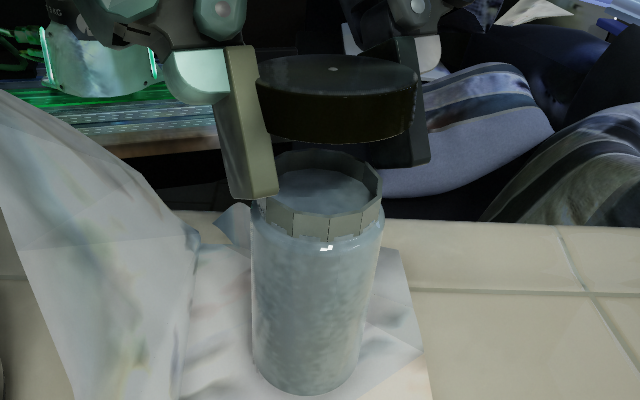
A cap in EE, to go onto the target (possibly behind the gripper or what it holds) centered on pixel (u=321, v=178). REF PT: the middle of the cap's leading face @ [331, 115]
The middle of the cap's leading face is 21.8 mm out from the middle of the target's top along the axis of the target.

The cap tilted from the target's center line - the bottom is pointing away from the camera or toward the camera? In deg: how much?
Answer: 7° toward
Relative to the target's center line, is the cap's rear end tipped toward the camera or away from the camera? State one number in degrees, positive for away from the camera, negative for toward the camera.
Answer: 7
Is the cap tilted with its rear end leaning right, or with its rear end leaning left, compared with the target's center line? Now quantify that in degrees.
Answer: 4° left
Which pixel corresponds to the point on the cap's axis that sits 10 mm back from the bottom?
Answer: [332, 78]
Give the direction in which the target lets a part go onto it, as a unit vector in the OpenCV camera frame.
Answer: [-0.07, 0.81, 0.58]
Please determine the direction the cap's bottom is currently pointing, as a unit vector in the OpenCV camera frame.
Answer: [-0.02, 0.88, 0.47]
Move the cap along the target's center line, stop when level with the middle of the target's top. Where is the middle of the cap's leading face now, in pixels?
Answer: [325, 181]
